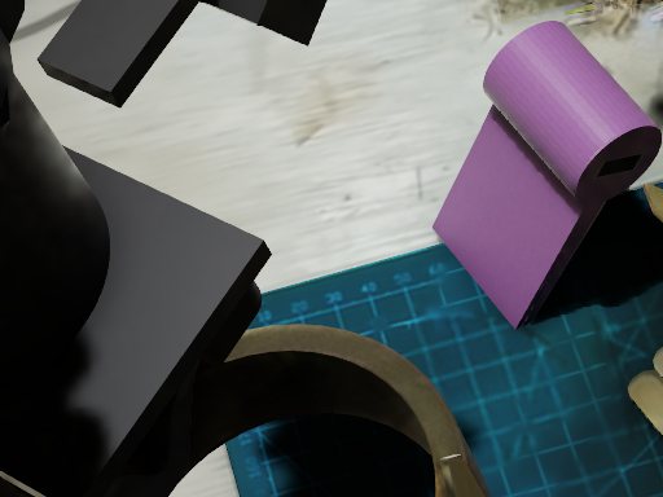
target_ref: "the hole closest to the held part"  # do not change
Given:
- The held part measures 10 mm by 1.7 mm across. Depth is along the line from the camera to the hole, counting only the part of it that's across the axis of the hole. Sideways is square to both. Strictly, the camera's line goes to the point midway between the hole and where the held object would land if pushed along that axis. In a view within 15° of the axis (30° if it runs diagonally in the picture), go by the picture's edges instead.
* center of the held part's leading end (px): [644, 185]
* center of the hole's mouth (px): [619, 165]
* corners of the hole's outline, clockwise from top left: [605, 161], [642, 153], [632, 169], [596, 177]
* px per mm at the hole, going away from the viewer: 1.6
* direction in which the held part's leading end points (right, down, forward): [-0.59, -0.59, 0.54]
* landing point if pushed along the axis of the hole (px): [621, 160]
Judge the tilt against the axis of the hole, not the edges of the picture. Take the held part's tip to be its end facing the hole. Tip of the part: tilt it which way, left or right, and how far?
6° to the right
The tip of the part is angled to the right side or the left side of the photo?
It is angled to the left side.
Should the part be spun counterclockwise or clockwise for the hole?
Clockwise
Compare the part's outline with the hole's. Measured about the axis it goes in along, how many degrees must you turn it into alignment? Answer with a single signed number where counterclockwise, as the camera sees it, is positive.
-11 degrees
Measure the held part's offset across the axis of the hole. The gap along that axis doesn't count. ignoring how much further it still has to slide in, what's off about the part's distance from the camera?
it's too close
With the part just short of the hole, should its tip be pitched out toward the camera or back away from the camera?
Out toward the camera
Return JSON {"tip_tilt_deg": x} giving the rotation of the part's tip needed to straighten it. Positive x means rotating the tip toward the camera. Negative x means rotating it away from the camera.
{"tip_tilt_deg": 3}
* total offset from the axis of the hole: 2 mm
